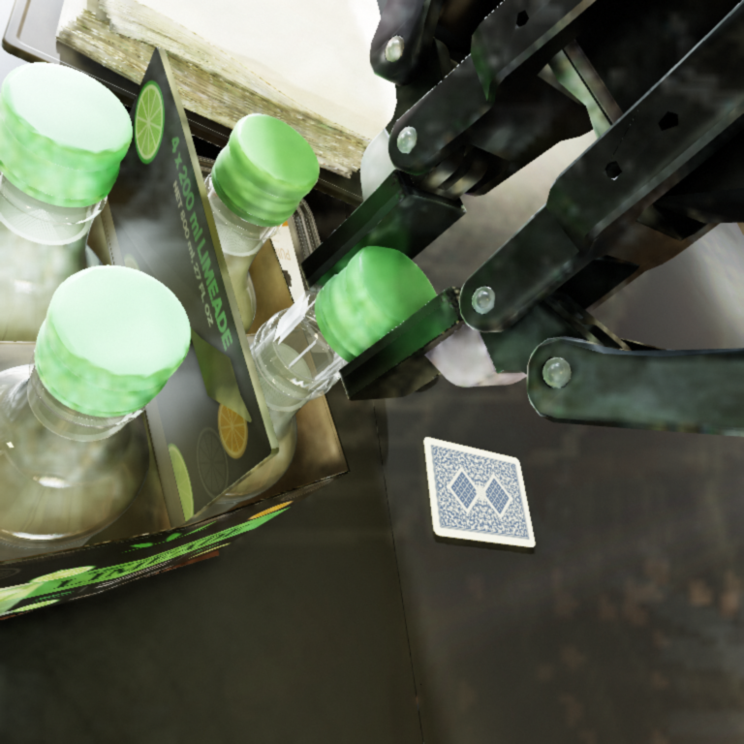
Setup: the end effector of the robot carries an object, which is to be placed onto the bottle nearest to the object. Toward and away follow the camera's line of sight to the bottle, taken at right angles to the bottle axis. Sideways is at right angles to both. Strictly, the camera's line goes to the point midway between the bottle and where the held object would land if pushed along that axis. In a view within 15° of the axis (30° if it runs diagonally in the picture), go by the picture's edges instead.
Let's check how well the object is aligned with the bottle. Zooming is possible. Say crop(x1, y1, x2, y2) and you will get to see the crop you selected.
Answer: crop(260, 240, 430, 410)
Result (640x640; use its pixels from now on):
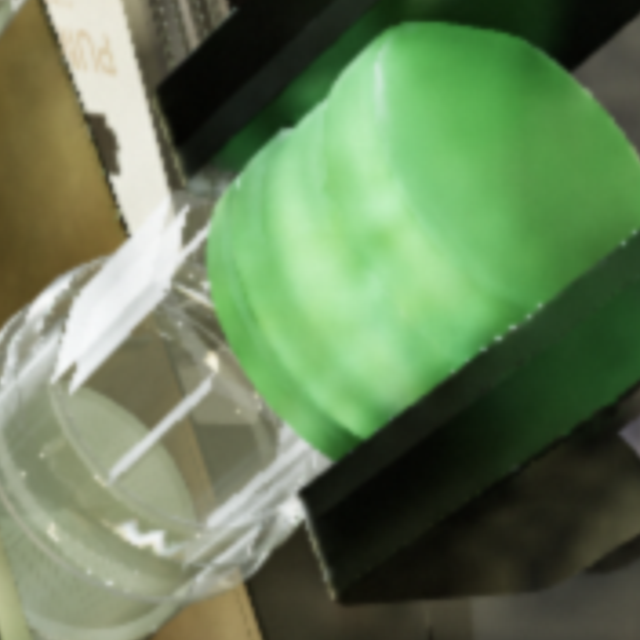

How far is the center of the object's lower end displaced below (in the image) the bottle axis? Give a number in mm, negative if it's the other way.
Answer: 4.7

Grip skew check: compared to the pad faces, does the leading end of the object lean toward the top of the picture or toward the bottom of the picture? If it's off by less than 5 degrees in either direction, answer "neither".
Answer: neither

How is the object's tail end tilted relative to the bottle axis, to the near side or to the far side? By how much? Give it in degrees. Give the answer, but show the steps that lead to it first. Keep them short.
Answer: If it were straight, the object would be seen about 47° from end-on
It's seen about 52° from end-on
Its tail end leans 52 - 47 = 5° to the far side, so its leading end points to the near side
=> Far side, 5 degrees

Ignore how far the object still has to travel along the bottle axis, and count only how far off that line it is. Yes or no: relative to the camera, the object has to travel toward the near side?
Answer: Yes
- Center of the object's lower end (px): (362, 327)
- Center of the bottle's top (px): (283, 301)
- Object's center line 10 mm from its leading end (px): (458, 244)
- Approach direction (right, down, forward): [-0.57, 0.43, 0.70]
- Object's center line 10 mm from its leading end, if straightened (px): (450, 248)
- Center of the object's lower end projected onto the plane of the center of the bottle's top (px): (339, 347)
